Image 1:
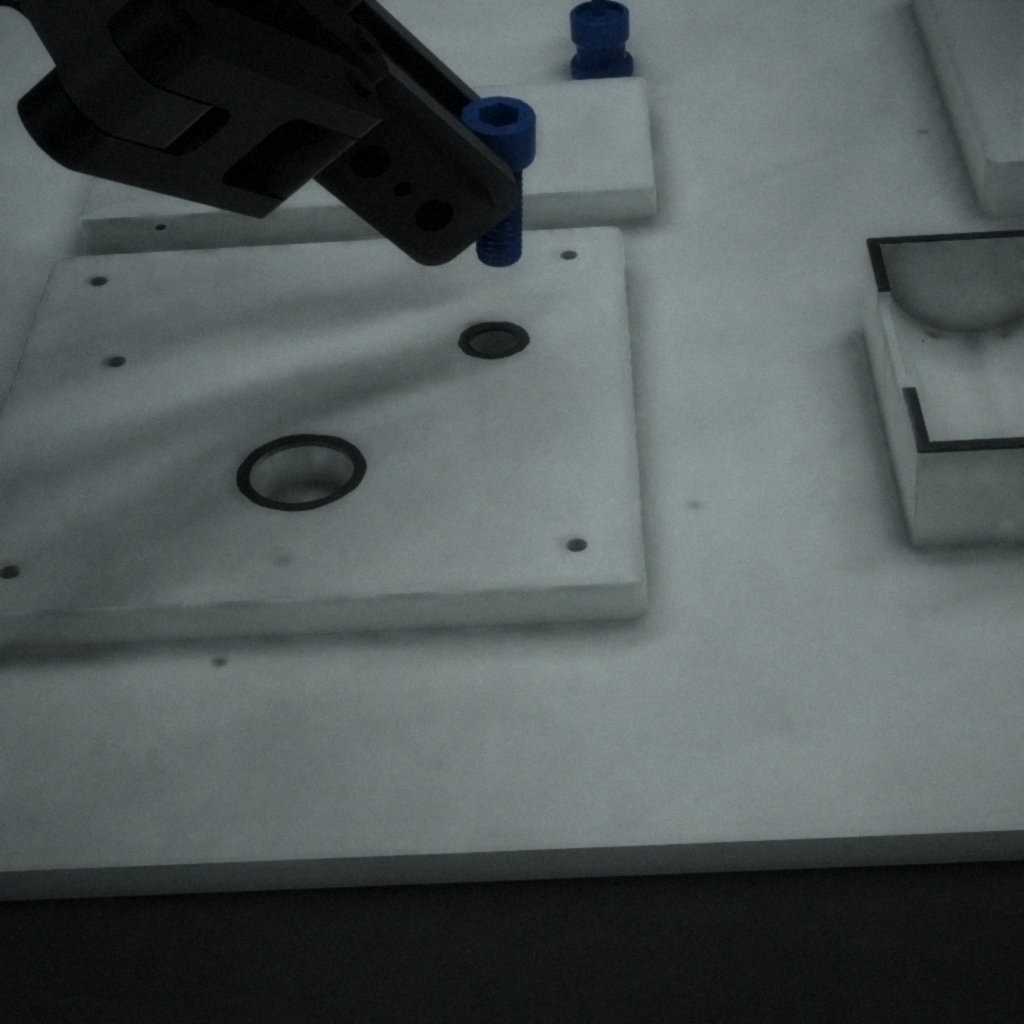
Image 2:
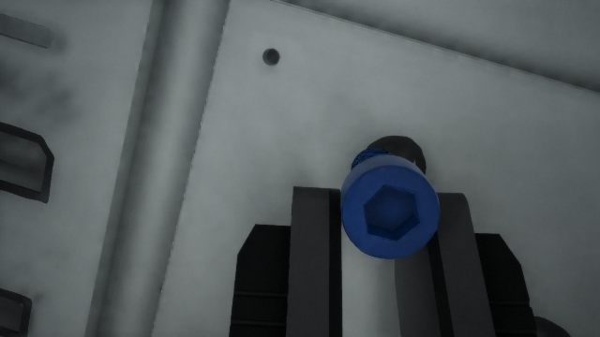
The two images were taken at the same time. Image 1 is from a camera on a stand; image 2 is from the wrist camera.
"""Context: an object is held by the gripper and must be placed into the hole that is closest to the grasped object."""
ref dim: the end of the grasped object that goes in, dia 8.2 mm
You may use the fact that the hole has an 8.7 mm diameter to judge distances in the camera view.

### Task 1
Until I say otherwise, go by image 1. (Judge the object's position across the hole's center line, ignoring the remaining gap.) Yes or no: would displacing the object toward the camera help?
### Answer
Yes

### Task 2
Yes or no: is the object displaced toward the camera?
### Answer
No

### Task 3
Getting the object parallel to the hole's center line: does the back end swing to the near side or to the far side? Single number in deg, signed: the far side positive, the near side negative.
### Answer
5

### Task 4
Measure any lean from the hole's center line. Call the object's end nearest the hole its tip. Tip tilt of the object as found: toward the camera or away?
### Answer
As found, the tip is tilted 5° away from the camera.

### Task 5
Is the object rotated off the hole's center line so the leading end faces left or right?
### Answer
left

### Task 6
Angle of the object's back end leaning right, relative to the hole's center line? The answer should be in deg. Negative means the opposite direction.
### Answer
4

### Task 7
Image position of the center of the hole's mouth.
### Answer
(493, 339)

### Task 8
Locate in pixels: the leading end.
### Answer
(498, 254)

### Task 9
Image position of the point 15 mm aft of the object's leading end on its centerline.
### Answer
(498, 182)

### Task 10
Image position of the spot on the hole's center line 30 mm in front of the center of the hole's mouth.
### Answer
(481, 191)

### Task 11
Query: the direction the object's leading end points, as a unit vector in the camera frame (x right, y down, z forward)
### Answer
[0.00, 0.75, 0.66]

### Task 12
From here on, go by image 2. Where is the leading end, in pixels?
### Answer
(374, 170)

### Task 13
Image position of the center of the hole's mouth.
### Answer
(393, 167)

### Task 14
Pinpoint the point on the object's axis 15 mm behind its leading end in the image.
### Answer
(380, 189)

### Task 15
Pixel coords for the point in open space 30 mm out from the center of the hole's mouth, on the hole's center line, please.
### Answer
(392, 212)

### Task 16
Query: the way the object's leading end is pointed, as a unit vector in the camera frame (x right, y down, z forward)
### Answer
[0.05, -0.19, 0.98]

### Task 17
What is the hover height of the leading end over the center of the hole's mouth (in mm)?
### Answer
15.3 mm

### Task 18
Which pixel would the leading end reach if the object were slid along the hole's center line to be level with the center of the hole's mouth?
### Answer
(377, 152)

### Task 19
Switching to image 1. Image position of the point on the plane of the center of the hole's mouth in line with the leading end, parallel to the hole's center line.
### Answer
(504, 327)
